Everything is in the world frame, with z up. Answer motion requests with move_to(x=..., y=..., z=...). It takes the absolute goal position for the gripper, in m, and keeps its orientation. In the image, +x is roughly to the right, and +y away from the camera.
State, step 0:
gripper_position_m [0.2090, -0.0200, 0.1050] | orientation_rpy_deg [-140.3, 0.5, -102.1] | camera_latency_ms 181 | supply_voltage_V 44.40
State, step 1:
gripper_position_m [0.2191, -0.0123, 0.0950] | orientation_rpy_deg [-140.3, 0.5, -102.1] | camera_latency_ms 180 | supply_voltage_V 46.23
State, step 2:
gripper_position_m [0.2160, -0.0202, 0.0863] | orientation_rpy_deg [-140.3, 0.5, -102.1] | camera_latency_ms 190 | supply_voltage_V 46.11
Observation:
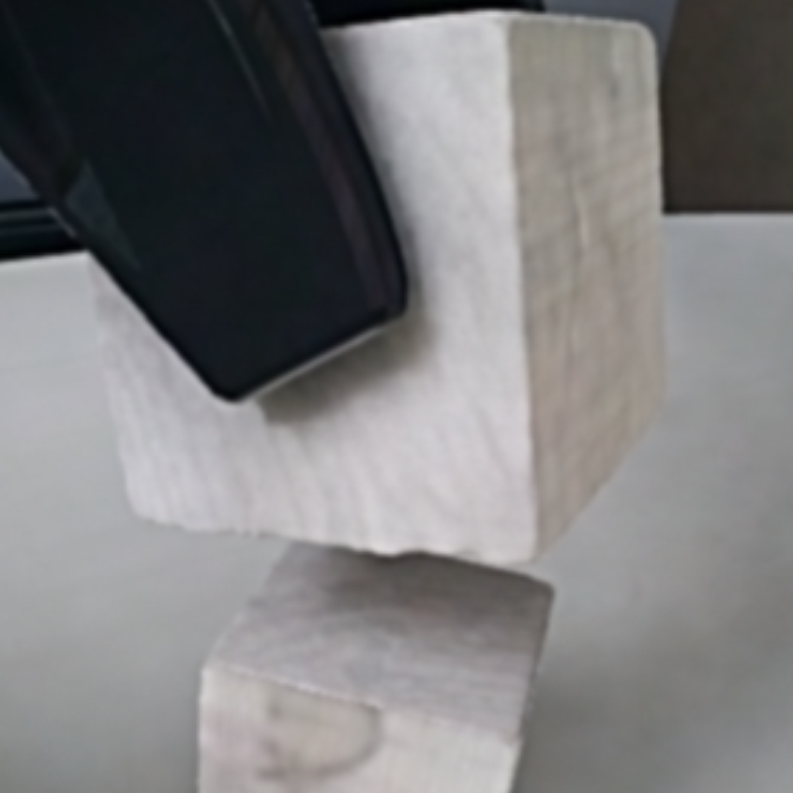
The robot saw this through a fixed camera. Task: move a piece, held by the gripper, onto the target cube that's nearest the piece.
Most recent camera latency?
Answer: 190 ms

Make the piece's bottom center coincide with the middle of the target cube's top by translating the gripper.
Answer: move_to(x=0.2163, y=-0.0204, z=0.0646)

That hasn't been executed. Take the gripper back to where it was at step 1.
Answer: move_to(x=0.2191, y=-0.0123, z=0.0950)

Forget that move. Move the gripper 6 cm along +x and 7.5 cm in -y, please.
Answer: move_to(x=0.2760, y=-0.0952, z=0.0863)
